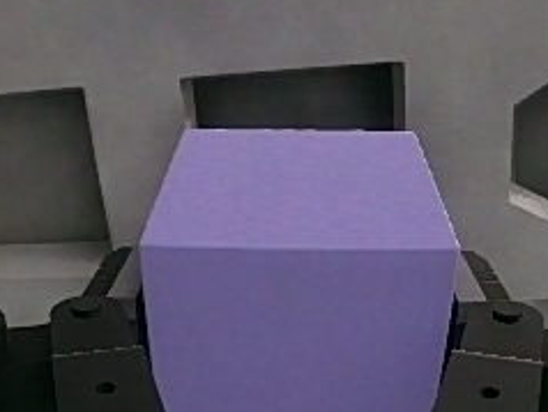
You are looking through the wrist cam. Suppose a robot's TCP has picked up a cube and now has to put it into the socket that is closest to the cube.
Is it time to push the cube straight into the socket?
Not yet. Turn the cube 4.7° counterclockwise, as seen from its tail end. Shift the cube 1 mm right and 10 mm toward the camera. Then slide it straight in.
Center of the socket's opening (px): (299, 172)
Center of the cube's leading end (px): (297, 230)
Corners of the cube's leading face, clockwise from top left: (183, 127), (414, 130), (397, 319), (194, 316)
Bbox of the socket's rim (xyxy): [179, 60, 407, 271]
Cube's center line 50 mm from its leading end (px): (297, 372)
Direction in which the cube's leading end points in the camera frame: [0.02, -0.35, 0.94]
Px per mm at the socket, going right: 4.2
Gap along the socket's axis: 9 mm
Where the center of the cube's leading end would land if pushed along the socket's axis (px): (296, 212)
